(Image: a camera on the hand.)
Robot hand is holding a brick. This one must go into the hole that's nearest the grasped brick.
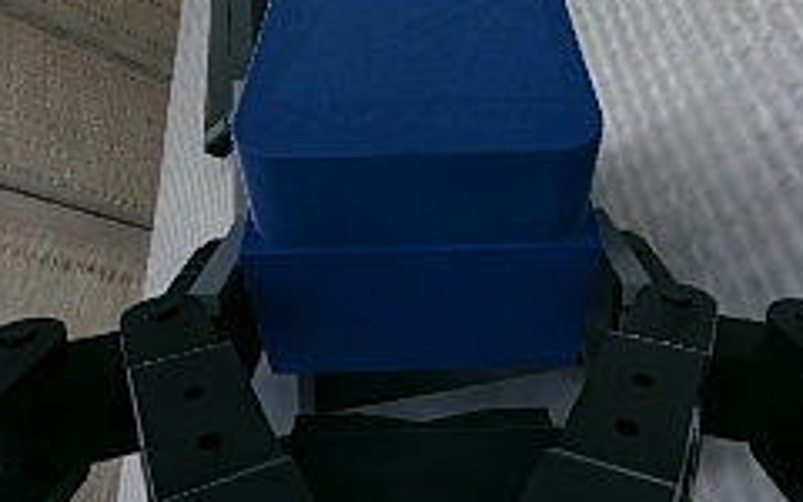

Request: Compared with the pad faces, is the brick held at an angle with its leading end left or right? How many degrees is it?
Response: 0°
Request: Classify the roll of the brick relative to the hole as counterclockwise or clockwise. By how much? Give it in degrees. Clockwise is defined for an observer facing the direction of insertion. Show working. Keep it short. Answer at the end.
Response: Across its leading end, its midline runs from [291, 255] to [554, 248]
Matched to the hole, that would run from [290, 271] to [550, 233]
So it's rolled about 9° clockwise
So: Clockwise, 9°
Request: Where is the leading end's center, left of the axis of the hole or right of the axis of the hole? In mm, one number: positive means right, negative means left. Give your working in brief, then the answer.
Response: Leading end at [423, 251], hole at [422, 265]
Gap along the axis ≈ 7.8 mm
Pushed straight in, it lands at [424, 268]
Its miss has a component of 1.8 px right
Scale that way ≈ 4.04 px/mm
Offset = 1.8 / 4.04 = 0.4 mm
So: 0.4
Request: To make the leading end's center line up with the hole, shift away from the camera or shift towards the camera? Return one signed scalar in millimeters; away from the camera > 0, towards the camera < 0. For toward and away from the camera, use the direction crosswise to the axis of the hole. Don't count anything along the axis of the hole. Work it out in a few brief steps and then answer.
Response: Leading end at [423, 251], hole at [422, 265]
Gap along the axis ≈ 7.8 mm
Pushed straight in, it lands at [424, 268]
Its miss has a component of 3.1 px towards the camera
Scale that way ≈ 3.56 px/mm
Offset = 3.1 / 3.56 = 0.9 mm
So: 0.9
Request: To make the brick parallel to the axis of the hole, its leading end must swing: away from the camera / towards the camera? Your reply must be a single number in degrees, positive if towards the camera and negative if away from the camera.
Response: -9
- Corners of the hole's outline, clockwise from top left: [286, 182], [514, 149], [585, 364], [299, 418]
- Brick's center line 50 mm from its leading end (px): [419, 82]
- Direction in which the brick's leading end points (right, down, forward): [-0.01, 0.76, 0.65]
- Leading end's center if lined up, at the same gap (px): [422, 248]
